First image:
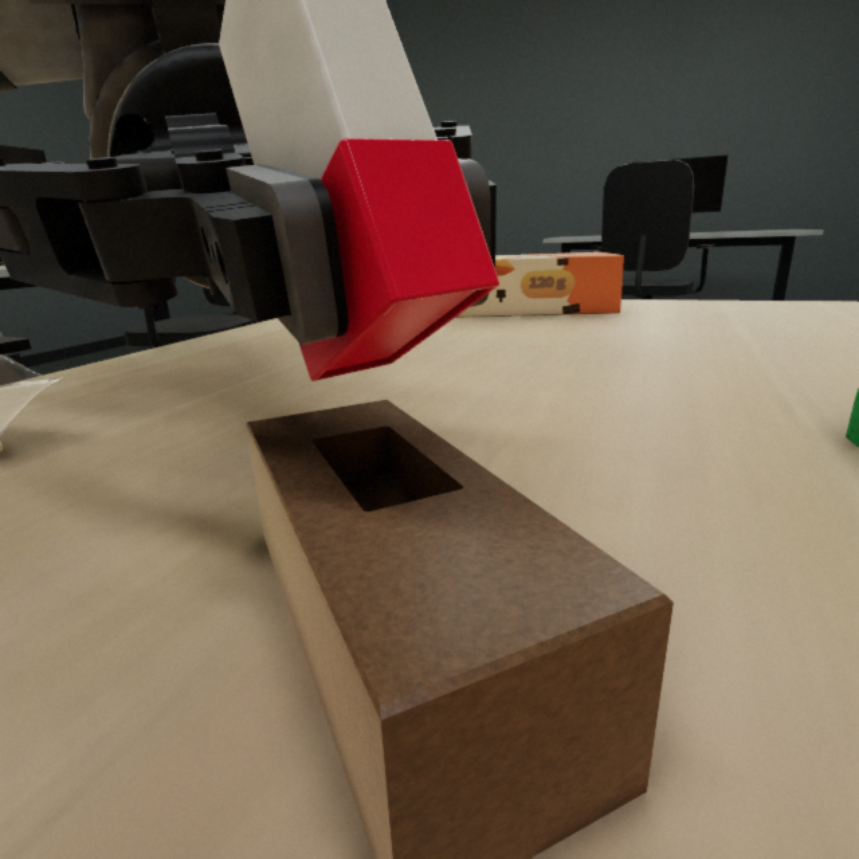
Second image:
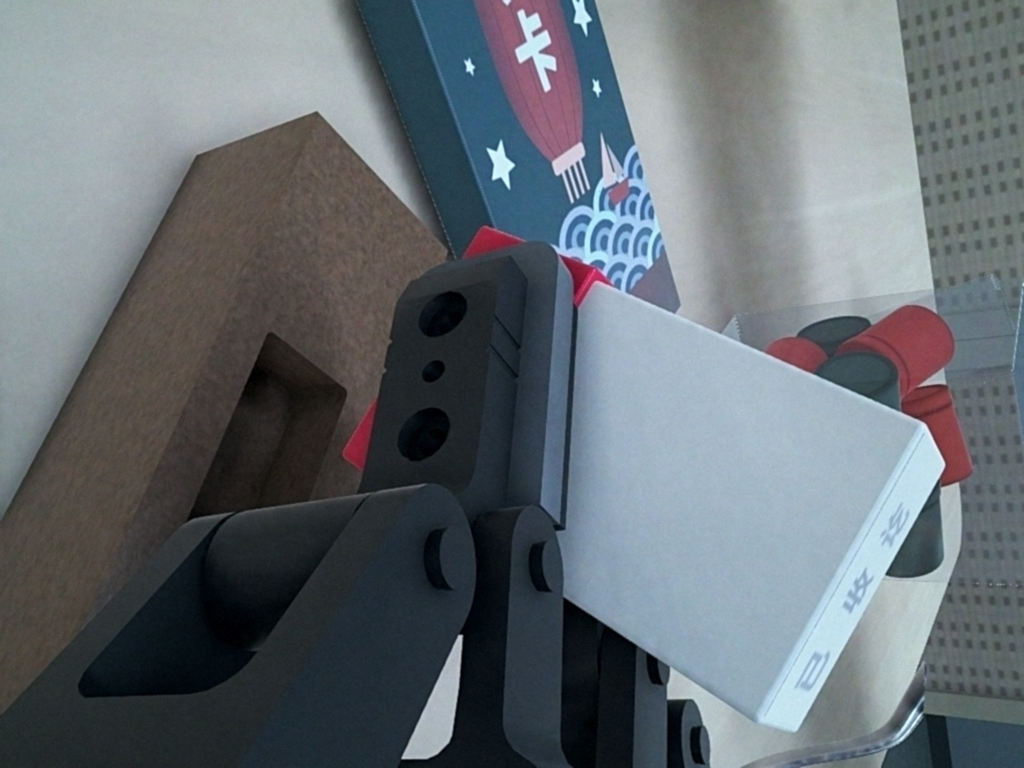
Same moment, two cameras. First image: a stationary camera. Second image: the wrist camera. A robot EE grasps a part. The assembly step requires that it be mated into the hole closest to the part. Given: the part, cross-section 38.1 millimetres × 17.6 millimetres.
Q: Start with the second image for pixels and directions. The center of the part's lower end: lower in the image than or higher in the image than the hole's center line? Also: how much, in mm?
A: 14 mm higher
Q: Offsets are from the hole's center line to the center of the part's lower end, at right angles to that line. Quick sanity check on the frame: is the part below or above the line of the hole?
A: Above
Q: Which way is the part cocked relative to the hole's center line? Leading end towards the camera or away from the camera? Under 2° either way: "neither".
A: Away
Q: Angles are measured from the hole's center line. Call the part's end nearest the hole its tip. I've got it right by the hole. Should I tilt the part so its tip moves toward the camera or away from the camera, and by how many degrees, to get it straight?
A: Tip toward the camera, 10°
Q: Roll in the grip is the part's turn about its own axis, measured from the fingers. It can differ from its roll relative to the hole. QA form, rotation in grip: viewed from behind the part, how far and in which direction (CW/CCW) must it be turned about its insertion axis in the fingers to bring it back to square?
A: 9° CW
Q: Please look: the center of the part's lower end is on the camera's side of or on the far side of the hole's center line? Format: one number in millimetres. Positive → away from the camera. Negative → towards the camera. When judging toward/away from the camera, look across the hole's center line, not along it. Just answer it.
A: 11
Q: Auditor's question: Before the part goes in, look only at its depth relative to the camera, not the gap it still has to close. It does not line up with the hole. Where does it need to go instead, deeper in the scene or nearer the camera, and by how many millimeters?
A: Nearer the camera, 11 mm
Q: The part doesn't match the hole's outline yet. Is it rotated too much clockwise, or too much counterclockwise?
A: It's rotated too much counterclockwise.
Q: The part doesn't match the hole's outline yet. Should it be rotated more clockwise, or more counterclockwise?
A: It should be rotated more clockwise.
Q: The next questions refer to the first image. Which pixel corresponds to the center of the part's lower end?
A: (393, 340)
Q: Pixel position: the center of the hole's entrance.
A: (378, 461)
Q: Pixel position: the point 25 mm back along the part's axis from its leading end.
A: (345, 195)
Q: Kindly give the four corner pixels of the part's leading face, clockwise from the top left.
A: (309, 382), (393, 300), (503, 283), (392, 363)
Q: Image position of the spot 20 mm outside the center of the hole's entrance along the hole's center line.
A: (371, 367)
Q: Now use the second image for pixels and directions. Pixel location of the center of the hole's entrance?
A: (267, 470)
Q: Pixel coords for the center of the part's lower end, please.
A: (447, 362)
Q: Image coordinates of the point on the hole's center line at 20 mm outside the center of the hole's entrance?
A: (361, 466)
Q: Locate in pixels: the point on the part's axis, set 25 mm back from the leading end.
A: (570, 429)
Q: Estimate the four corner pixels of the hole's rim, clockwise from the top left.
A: (269, 329), (348, 391), (265, 617), (164, 570)
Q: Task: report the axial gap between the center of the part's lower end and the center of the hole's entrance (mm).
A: 28
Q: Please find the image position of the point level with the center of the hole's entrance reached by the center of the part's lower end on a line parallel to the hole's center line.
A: (314, 379)
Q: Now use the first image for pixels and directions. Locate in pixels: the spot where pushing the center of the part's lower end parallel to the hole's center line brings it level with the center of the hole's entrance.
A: (402, 497)
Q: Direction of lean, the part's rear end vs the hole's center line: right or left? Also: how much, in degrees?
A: 14° left
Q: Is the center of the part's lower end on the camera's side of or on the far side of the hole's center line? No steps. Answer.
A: Camera's side
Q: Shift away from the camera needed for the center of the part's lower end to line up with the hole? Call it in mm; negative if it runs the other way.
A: 17
